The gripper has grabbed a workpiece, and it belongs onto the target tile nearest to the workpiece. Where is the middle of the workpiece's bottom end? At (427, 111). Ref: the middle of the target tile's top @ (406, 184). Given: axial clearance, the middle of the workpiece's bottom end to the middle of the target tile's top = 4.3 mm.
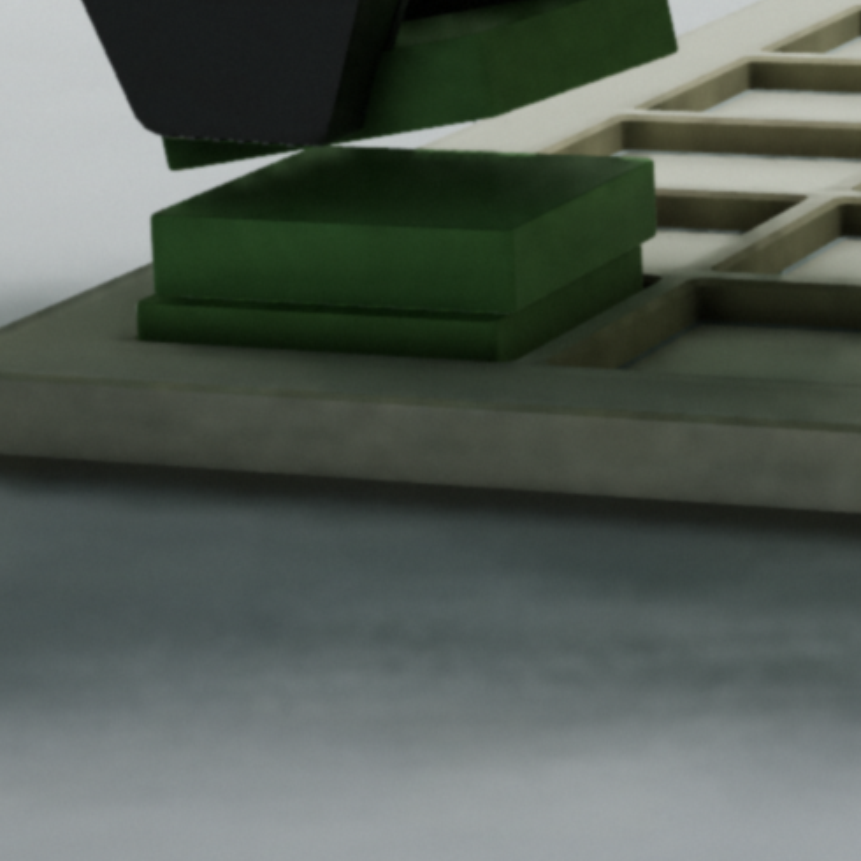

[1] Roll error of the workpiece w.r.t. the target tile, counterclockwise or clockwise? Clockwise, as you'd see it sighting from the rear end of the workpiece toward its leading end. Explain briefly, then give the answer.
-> Across its leading end, its midline runs from (270, 138) to (591, 83)
Matched to the target tile, that would run from (259, 142) to (601, 80)
So it's rolled about 7° clockwise
Answer: Clockwise
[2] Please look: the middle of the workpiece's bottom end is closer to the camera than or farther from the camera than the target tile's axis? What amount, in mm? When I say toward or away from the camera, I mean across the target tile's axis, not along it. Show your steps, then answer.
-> Leading end at (427, 111), target tile at (406, 184)
Gap along the axis ≈ 4.3 mm
Pushed straight on, it lands at (430, 176)
Its miss has a component of 7.0 px farther from the camera
Scale that way ≈ 2.82 px/mm
Offset = 7.0 / 2.82 = 2.5 mm
Answer: 2.5 mm farther
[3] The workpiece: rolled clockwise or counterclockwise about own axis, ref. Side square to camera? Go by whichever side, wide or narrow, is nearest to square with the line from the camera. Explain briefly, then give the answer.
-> Across its leading end, its midline runs from (270, 138) to (591, 83)
Square to the camera, that would run from (239, 152) to (615, 71)
So it's rolled about 32° clockwise
Answer: Clockwise
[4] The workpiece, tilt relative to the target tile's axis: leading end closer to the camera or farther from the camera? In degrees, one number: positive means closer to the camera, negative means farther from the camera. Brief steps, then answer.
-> If it were straight, the workpiece would be seen about 80° from end-on
It's seen about 86° from end-on
Its rear end leans 86 - 80 = 6° farther from the camera, so its leading end points closer to the camera
Answer: +6
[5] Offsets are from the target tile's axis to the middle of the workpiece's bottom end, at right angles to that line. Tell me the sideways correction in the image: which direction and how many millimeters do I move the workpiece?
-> Left, 1.5 mm
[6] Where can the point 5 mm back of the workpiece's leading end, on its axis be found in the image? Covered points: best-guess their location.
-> (411, 37)
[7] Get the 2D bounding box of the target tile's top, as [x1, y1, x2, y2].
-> [143, 143, 659, 230]
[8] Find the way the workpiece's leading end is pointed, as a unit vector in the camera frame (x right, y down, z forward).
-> [0.21, 0.97, 0.09]
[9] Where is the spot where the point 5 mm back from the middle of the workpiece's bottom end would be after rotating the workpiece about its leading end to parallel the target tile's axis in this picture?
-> (424, 36)
